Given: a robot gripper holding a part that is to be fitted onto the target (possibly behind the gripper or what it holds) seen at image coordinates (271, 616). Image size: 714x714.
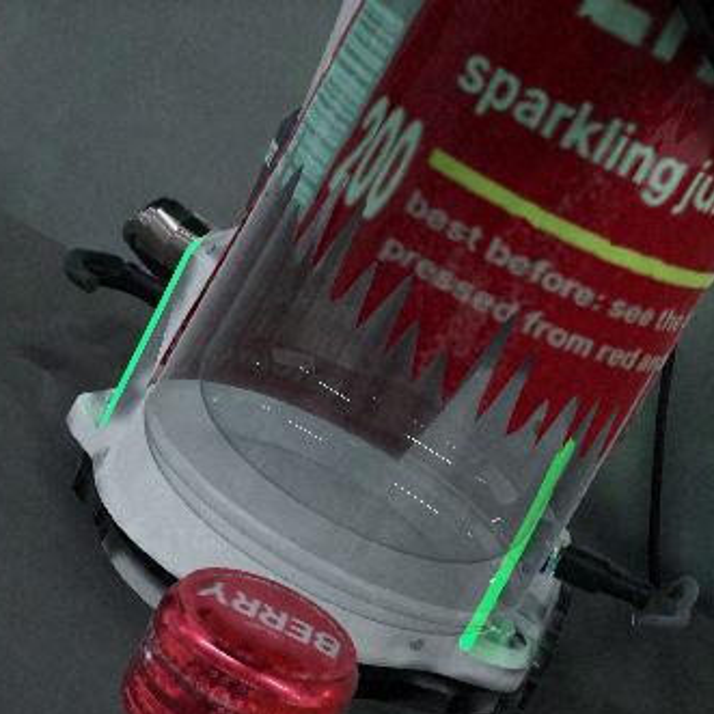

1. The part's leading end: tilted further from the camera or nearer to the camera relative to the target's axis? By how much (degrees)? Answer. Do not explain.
3° nearer

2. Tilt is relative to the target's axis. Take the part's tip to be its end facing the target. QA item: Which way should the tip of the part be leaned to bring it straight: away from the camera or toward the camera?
The tip should be leaned 3° away from the camera.

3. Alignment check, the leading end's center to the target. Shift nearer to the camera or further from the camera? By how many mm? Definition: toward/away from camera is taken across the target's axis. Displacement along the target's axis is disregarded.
0.8 mm nearer

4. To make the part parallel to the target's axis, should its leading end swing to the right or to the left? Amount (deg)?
4° right

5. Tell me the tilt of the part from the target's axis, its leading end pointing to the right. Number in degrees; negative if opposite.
-4

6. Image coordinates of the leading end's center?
(318, 523)

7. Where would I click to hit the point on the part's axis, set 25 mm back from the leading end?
(413, 357)

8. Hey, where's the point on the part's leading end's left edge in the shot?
(146, 426)

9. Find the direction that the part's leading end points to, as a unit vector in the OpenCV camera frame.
[-0.45, 0.84, 0.31]

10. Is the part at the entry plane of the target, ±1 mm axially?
no

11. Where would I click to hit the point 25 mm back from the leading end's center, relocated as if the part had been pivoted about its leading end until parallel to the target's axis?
(400, 353)

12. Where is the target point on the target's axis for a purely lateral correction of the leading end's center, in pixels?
(315, 524)

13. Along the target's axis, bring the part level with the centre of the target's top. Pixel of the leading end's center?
(274, 615)
